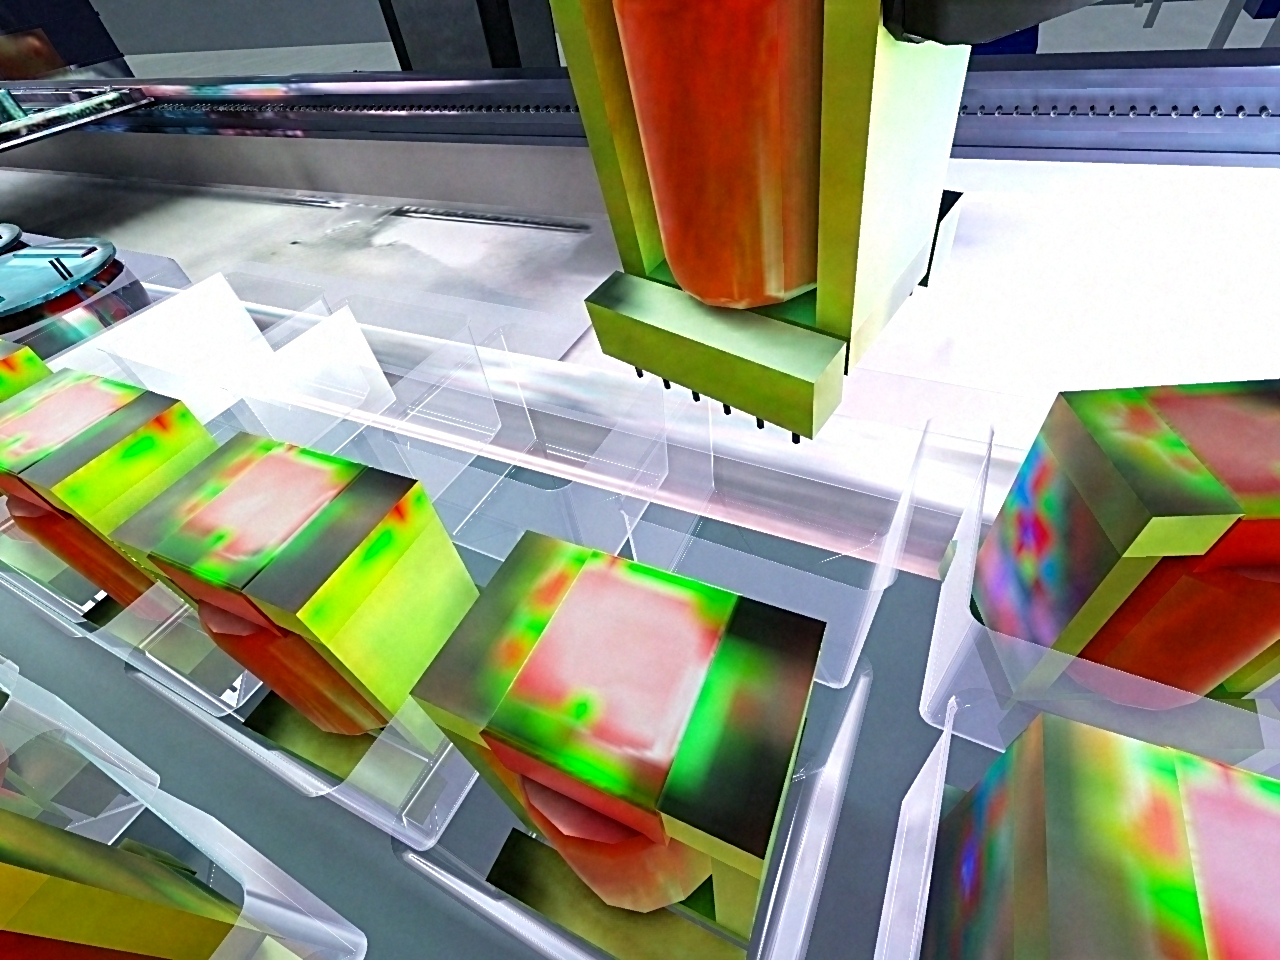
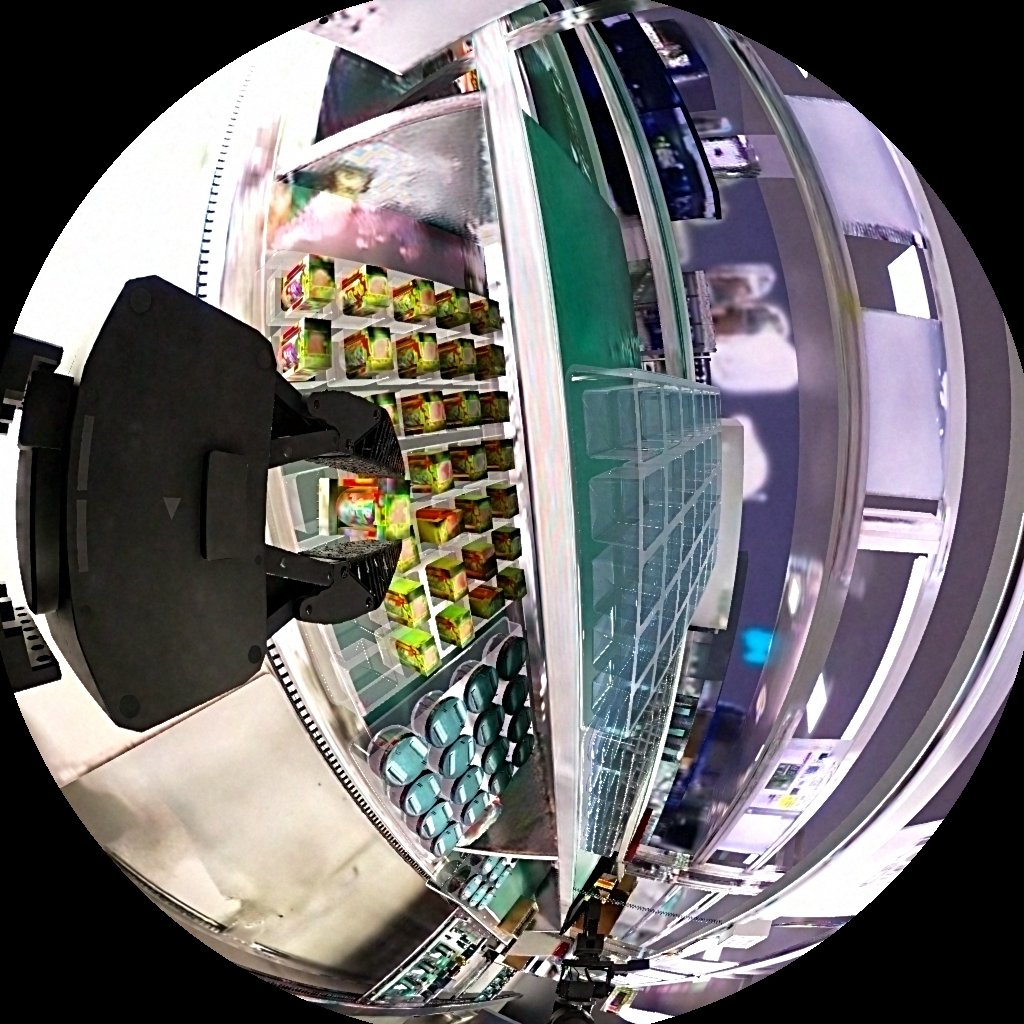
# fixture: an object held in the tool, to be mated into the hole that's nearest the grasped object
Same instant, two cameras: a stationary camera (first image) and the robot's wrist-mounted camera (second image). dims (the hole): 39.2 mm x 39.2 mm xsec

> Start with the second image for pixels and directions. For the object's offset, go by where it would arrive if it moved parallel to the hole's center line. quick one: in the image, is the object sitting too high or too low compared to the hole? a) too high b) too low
b
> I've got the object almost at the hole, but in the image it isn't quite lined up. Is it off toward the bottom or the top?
bottom
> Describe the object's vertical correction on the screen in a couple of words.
Move it up
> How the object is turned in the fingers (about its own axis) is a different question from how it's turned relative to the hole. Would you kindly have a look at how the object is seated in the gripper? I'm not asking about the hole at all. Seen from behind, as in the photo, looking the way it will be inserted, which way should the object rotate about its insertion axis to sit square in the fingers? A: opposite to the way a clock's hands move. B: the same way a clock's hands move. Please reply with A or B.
B
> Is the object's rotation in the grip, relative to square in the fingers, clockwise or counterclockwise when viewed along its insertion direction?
Counterclockwise
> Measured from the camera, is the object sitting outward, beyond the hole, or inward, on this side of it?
Inward
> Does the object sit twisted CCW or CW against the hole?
It sits twisted 14° CW.
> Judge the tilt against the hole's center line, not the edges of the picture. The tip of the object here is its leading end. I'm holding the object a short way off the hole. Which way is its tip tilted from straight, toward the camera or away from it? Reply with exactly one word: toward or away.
toward
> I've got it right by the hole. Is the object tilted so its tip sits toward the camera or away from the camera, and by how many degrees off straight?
Tip toward the camera, 10°
